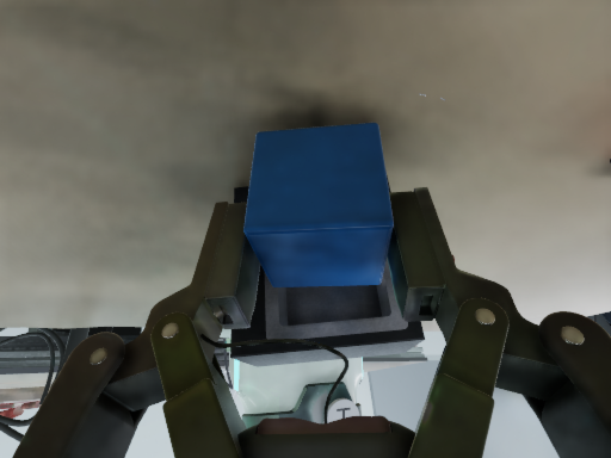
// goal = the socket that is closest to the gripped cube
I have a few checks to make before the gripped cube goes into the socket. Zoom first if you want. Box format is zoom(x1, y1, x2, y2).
zoom(160, 140, 450, 430)
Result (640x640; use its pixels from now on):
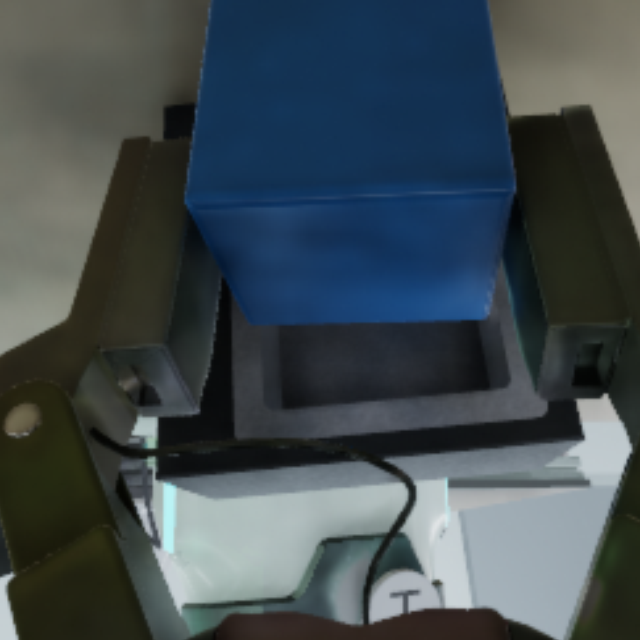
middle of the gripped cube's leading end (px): (364, 221)
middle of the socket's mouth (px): (373, 284)
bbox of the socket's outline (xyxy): [254, 171, 512, 412]
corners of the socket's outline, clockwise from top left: (254, 195), (470, 171), (512, 387), (263, 412)
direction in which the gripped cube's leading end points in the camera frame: [0.11, 0.53, 0.84]
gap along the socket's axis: 6 mm
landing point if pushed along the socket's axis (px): (365, 232)
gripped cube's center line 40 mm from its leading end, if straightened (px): (354, 124)
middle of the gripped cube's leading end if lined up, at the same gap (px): (372, 274)
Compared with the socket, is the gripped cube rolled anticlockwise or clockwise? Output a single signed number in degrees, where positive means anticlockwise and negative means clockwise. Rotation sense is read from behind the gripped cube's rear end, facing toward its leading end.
-5
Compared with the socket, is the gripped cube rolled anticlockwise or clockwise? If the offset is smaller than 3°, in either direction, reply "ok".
clockwise
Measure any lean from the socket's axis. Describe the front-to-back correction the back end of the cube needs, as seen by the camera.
Leaning toward the camera
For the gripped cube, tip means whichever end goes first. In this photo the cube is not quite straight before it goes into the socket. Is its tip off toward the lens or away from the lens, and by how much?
Toward the lens, 5°
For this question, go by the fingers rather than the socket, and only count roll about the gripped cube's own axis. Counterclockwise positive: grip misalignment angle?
-2°
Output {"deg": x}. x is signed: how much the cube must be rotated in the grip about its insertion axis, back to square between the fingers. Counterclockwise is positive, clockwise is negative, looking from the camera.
{"deg": 2}
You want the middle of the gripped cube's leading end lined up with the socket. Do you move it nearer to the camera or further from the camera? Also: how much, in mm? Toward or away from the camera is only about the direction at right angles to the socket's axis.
nearer, 12 mm
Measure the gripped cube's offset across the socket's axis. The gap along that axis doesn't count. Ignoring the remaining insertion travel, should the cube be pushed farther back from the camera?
No.
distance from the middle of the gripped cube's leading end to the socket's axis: 12 mm
